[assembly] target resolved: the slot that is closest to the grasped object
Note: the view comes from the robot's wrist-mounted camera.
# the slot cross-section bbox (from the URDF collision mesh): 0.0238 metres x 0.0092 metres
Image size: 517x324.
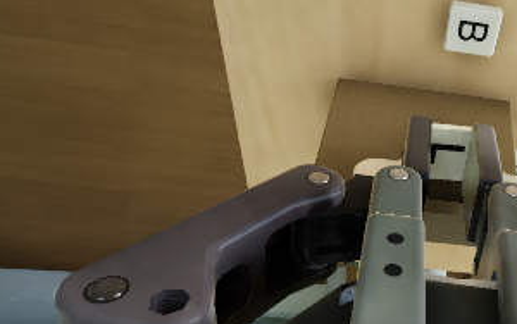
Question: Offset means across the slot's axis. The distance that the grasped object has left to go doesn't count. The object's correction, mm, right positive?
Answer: 5 mm
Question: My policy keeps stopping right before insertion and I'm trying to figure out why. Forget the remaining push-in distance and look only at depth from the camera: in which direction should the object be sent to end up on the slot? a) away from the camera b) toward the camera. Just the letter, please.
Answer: b
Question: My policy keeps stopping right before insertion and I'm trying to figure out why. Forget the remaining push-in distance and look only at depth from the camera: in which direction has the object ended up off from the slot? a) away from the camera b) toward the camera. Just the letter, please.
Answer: a
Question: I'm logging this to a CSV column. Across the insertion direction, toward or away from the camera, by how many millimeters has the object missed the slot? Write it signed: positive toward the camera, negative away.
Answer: -3
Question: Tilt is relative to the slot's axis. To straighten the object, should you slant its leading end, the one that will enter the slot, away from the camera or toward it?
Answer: away
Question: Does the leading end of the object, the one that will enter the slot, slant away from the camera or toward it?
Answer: toward
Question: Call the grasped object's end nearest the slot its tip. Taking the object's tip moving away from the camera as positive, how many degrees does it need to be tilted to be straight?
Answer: 20°
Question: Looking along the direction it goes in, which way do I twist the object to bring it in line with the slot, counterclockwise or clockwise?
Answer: Twist it 7° clockwise.
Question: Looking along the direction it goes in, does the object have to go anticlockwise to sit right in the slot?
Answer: No
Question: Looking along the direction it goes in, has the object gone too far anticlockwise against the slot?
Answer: Yes
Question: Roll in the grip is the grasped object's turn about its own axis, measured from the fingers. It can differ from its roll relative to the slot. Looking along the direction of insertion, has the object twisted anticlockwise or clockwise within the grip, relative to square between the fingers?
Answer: anticlockwise
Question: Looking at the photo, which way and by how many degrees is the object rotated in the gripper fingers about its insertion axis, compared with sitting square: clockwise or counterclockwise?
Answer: counterclockwise, 8°
